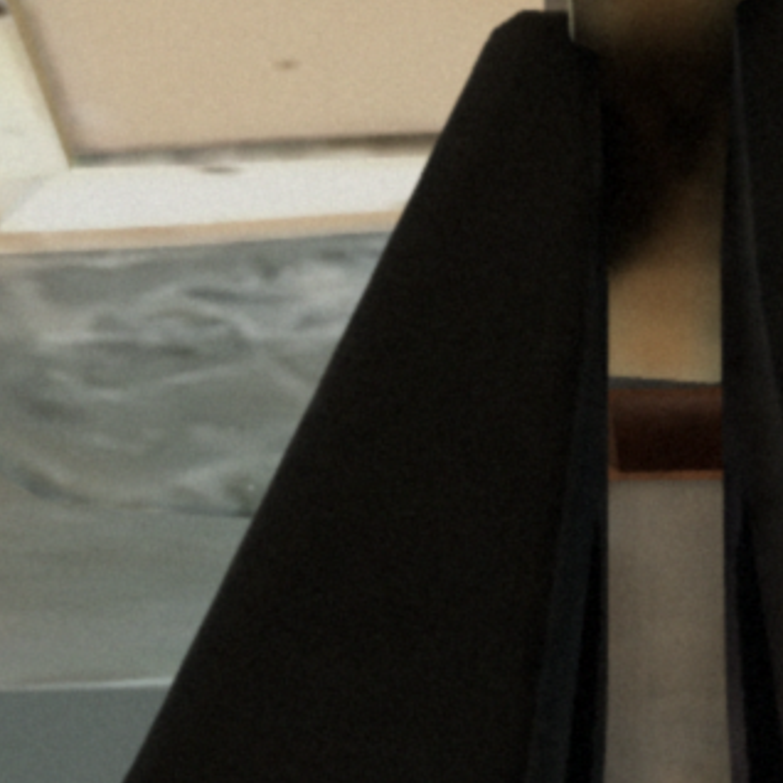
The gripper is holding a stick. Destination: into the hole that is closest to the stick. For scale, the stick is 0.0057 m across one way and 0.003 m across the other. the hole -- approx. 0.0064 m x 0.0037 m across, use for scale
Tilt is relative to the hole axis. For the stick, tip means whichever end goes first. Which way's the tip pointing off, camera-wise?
Toward the camera.
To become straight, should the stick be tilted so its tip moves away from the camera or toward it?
It should be tilted so its tip moves away from the camera.
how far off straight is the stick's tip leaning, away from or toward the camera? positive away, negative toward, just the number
-7°
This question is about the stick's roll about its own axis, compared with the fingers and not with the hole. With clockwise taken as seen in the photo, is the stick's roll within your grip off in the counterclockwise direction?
No
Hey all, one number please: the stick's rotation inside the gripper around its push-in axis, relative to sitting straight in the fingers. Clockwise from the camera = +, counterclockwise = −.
5°
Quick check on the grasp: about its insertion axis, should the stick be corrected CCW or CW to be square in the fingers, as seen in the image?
CCW
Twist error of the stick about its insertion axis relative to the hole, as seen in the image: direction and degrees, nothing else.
clockwise 5°
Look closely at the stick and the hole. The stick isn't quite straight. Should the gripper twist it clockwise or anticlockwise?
anticlockwise
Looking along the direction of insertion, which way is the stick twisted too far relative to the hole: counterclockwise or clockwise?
clockwise
